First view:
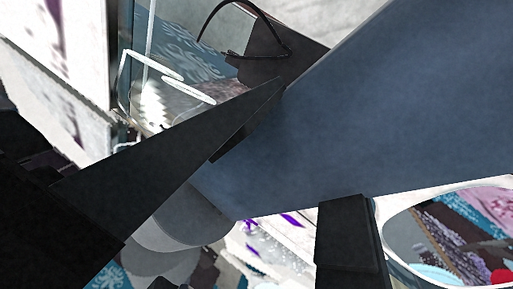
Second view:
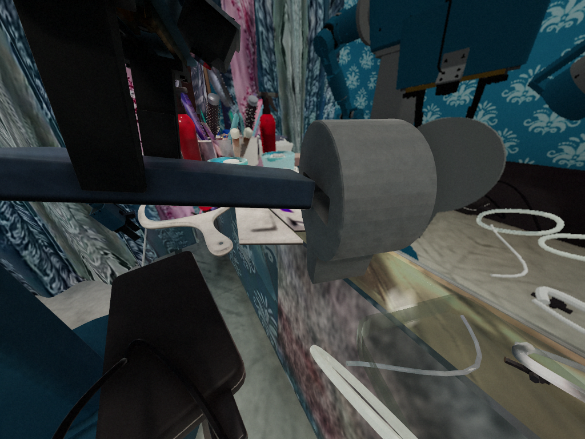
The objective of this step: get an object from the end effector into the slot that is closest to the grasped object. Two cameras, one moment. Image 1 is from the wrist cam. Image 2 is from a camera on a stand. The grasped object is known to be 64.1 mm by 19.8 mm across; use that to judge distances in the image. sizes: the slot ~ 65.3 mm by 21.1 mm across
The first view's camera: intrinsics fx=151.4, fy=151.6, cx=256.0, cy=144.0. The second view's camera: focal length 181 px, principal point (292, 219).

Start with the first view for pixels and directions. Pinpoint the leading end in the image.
(214, 192)
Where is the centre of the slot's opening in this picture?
(206, 184)
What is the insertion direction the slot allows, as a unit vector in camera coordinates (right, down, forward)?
[-0.74, 0.45, 0.50]
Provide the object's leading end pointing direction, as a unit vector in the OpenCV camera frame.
[-0.65, 0.42, 0.64]
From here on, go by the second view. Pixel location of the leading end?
(301, 186)
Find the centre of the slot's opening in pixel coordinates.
(313, 194)
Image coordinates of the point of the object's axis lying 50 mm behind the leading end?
(237, 182)
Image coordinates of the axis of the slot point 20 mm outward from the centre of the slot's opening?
(288, 197)
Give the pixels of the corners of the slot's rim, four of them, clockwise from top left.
(303, 171), (330, 198), (327, 227), (302, 192)
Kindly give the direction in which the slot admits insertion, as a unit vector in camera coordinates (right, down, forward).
[0.98, -0.11, 0.17]
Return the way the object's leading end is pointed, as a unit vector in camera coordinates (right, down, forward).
[0.96, 0.01, 0.29]
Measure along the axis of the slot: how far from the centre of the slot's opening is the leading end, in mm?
7.5 mm
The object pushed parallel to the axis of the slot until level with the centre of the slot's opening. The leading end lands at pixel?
(309, 185)
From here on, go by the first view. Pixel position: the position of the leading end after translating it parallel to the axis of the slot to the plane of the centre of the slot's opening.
(210, 194)
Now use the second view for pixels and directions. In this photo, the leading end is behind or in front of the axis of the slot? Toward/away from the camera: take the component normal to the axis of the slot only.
behind
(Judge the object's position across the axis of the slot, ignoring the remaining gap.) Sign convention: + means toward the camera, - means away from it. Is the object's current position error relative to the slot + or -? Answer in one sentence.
The error is -.
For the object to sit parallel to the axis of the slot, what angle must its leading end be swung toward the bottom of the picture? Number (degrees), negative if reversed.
-8
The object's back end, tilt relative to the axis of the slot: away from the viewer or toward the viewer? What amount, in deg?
toward, 6 degrees
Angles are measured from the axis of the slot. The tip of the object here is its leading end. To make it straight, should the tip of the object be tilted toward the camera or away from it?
The tip should be tilted 6° toward the camera.
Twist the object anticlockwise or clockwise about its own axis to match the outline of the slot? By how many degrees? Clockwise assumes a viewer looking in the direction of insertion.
clockwise, 7 degrees
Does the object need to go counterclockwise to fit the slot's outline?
No
